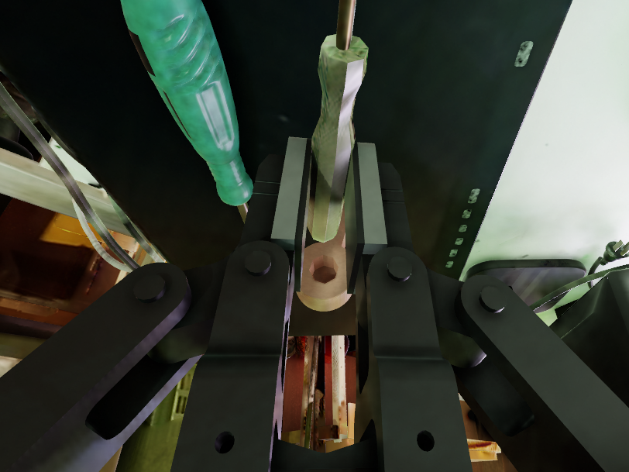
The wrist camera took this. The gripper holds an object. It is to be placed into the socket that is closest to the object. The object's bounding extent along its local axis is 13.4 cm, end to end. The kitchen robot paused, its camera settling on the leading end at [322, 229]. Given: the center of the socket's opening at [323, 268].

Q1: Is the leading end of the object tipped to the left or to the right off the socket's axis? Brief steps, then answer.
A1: Leading end at [322, 229]
50 mm back along its center line: [332, 133]
If it were straight, that would be at [314, 128]
The difference has a component of 17.7 px to the right
At about 3.84 px/mm, that's 17.7 / 3.84 = 4.6 mm
Its tail end leans asin(4.6 / 50) = 5° that way, so its leading end points to the left
Answer: Left
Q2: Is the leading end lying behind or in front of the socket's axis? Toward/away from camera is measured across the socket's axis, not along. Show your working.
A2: Leading end at [322, 229], socket at [323, 268]
Gap along the axis ≈ 39.6 mm
Pushed straight in, it lands at [326, 276]
Its miss has a component of 8.0 px toward the viewer
Scale that way ≈ 2.08 px/mm
Offset = 8.0 / 2.08 = 3.8 mm
Answer: In front
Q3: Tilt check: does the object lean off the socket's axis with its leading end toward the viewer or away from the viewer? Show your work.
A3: If it were straight, the object would be seen about 32° from end-on
It's seen about 30° from end-on
Its tail end leans 32 - 30 = 2° toward the viewer, so its leading end points away from the viewer
Answer: Away
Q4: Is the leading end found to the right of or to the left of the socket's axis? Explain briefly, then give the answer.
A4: Leading end at [322, 229], socket at [323, 268]
Gap along the axis ≈ 39.6 mm
Pushed straight in, it lands at [326, 276]
Its miss has a component of 1.8 px to the right
Scale that way ≈ 2.26 px/mm
Offset = 1.8 / 2.26 = 0.8 mm
Answer: Right
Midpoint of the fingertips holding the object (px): [329, 179]
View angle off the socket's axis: 26 deg
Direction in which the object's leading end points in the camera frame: [-0.12, 0.60, 0.79]
